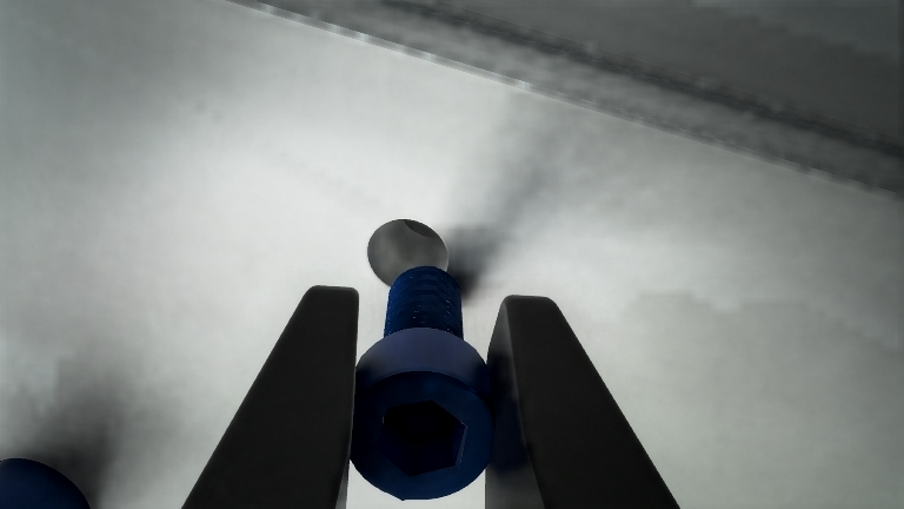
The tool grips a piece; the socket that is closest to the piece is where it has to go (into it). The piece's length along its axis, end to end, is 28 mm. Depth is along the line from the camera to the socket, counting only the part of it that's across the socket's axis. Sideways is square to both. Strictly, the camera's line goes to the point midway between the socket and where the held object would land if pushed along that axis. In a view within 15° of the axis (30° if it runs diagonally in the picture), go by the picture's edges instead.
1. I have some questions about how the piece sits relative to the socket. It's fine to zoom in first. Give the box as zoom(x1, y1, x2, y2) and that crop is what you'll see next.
zoom(220, 109, 620, 509)
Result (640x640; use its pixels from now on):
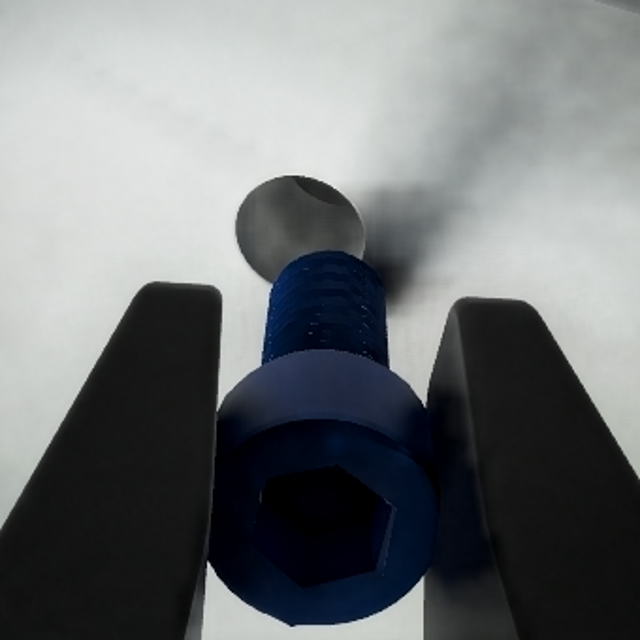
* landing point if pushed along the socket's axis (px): (331, 292)
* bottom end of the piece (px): (327, 300)
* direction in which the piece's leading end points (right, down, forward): [-0.02, -0.36, 0.93]
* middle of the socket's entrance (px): (299, 236)
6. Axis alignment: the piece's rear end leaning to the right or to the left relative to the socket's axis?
right
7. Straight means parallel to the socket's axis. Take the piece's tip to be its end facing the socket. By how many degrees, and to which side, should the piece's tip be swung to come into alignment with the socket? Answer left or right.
8 degrees, right
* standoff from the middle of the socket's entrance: 1 mm
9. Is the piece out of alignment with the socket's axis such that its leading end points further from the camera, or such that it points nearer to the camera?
further
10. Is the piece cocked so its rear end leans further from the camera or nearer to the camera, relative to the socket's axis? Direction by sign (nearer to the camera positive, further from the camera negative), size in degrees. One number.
10
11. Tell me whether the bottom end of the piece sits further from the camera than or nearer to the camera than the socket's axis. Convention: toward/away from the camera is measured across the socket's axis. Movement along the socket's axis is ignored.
further
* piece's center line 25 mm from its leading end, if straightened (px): (233, 533)
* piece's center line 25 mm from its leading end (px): (321, 492)
